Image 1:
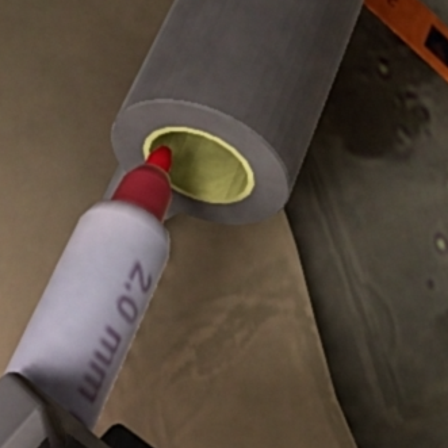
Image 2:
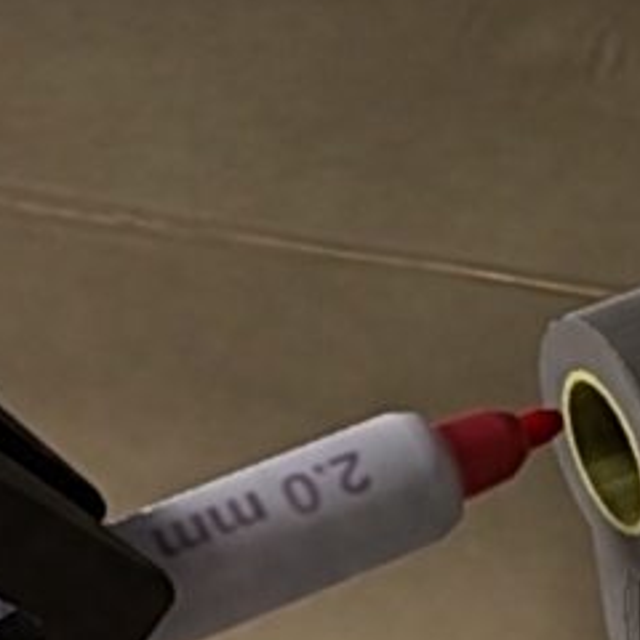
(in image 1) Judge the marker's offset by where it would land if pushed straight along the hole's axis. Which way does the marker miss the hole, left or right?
left
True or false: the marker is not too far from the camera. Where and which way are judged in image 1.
True
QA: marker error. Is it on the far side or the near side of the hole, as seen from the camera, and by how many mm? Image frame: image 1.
Near side, 3.4 mm
